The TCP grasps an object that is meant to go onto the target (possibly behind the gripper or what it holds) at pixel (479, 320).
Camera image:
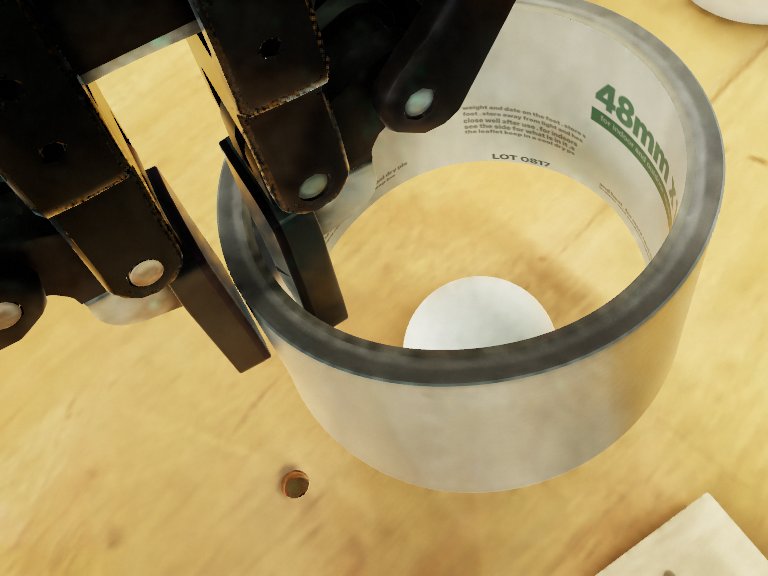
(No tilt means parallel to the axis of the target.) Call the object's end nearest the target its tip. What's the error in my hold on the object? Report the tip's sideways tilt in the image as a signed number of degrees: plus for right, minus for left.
3°
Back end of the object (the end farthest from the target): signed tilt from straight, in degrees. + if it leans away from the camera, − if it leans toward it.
4°
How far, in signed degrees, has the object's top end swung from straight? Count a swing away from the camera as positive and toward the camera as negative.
+4°
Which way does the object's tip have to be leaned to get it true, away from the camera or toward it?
Away
